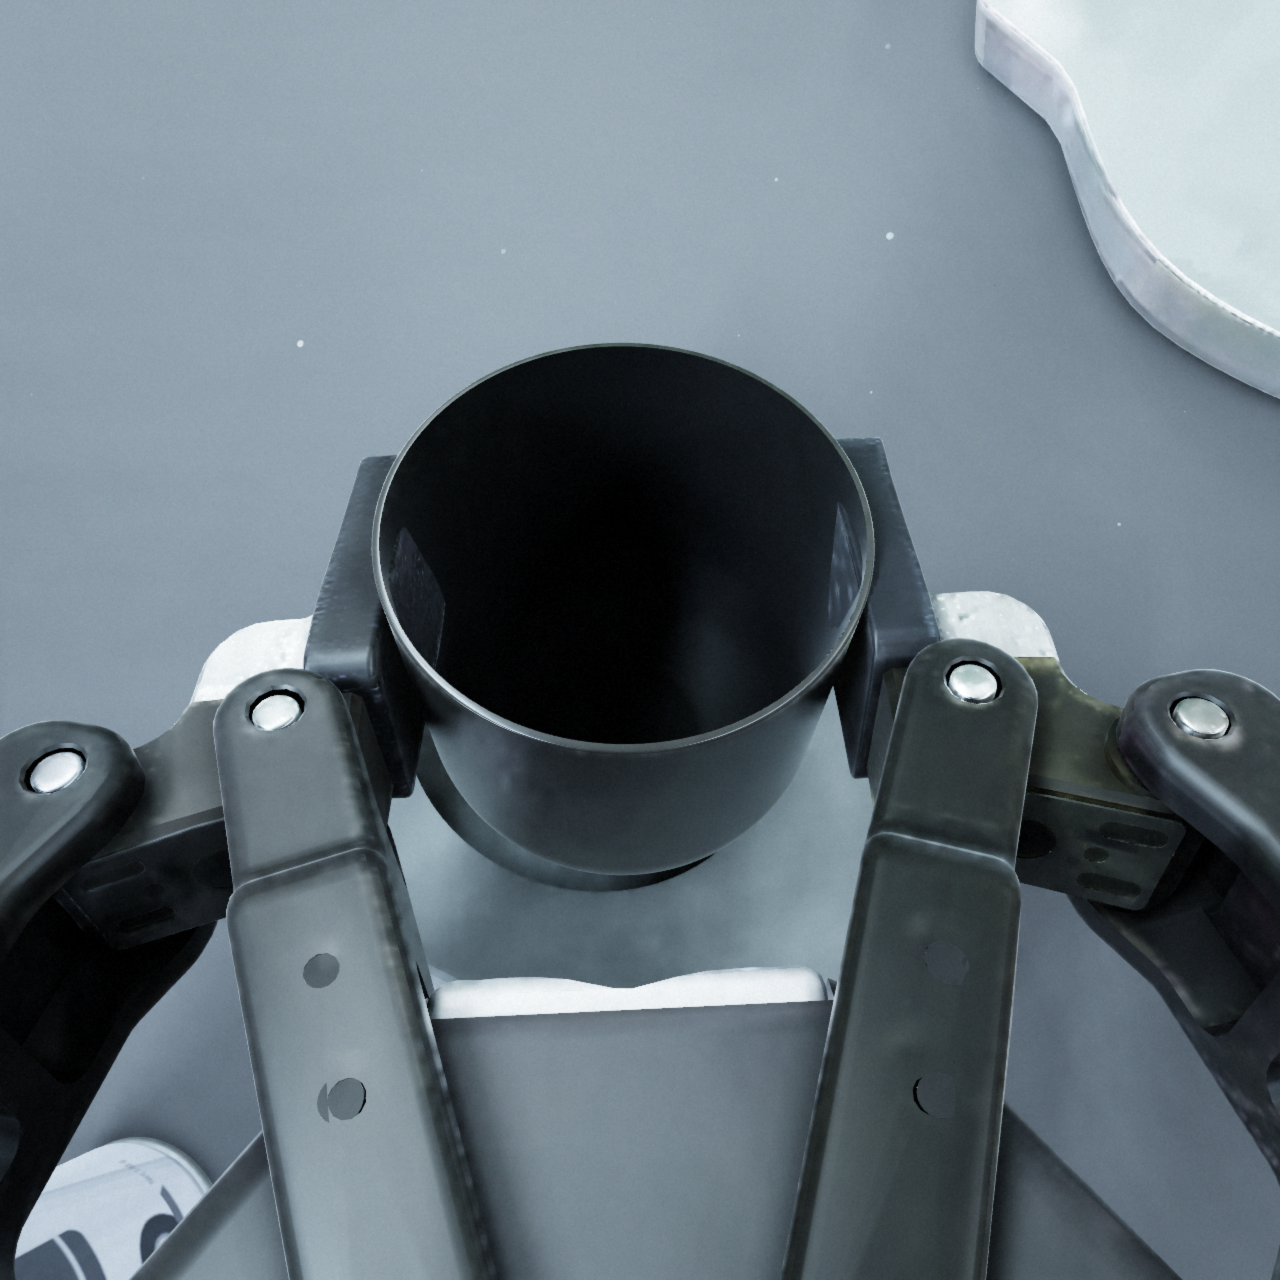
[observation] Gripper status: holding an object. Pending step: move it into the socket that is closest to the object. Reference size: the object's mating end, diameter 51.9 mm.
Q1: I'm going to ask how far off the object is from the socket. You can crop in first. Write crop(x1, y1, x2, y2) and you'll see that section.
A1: crop(240, 410, 940, 1110)
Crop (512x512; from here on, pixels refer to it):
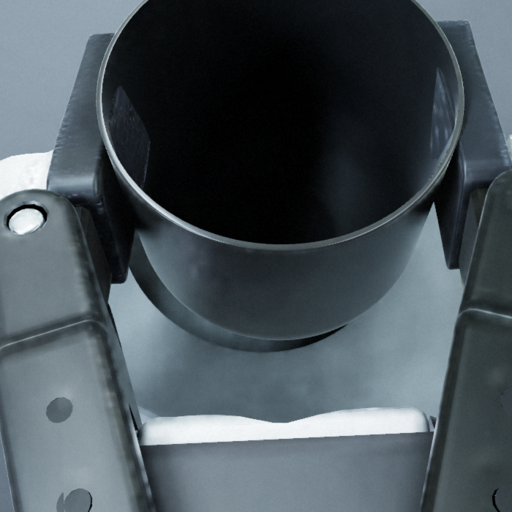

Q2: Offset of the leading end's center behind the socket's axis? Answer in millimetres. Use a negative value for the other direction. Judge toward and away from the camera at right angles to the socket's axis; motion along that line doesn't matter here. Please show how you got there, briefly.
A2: Leading end at (279,239), socket at (259,216)
Gap along the axis ≈ 4.3 mm
Pushed straight in, it lands at (276,247)
Its miss has a component of 24.1 px toward the viewer
Scale that way ≈ 4.37 px/mm
Offset = 24.1 / 4.37 = 5.5 mm
So: -5.5

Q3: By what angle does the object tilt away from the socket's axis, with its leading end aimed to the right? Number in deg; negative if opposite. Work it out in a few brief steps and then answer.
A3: Leading end at (279,239)
50 mm back along its center line: (280,95)
If it were straight, that would be at (329,107)
The difference has a component of 50.2 px to the left
At about 6.79 px/mm, that's 50.2 / 6.79 = 7.4 mm
Its rear end leans asin(7.4 / 50) = 9° that way, so its leading end points to the right
So: 9
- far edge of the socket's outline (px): (297,108)
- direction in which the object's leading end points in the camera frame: [-0.02, 0.50, 0.86]
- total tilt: 9°
